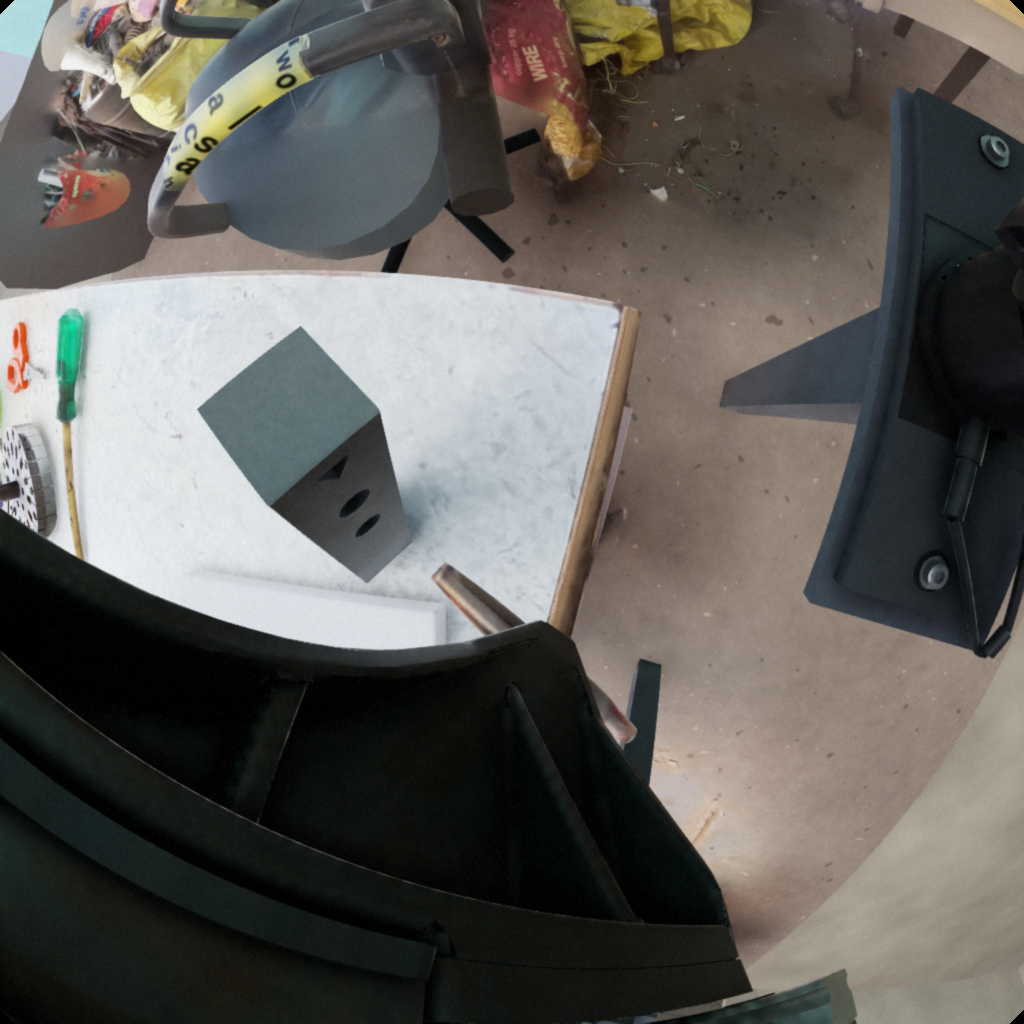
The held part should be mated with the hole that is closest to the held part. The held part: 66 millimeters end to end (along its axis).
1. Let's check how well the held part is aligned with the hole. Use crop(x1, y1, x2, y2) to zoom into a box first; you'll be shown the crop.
crop(270, 450, 520, 700)
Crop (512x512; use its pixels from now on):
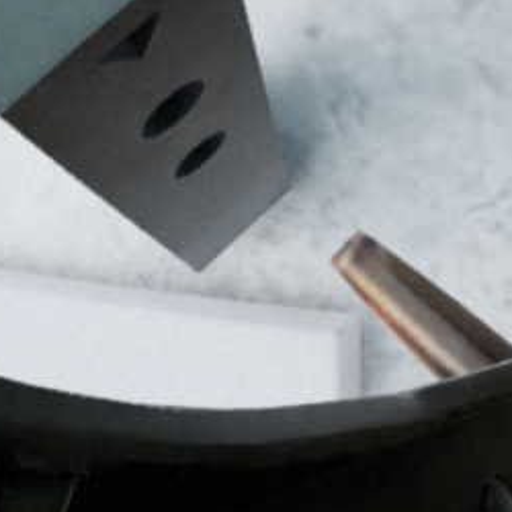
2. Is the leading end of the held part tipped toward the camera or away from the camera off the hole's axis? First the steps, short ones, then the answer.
If it were straight, the held part would be seen about 84° from end-on
It's seen about 92° from end-on
Its tail end leans 92 - 84 = 8° away from the camera, so its leading end points toward the camera
Final answer: Toward
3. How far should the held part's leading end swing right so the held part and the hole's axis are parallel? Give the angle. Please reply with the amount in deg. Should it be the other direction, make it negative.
4
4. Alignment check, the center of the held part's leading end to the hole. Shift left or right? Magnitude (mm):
Left, 3.9 mm
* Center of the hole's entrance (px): (173, 109)
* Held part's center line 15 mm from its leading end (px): (440, 333)
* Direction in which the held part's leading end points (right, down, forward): [-0.73, -0.68, -0.06]
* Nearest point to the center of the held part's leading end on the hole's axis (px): (319, 269)
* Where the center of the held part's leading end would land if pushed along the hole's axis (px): (194, 83)
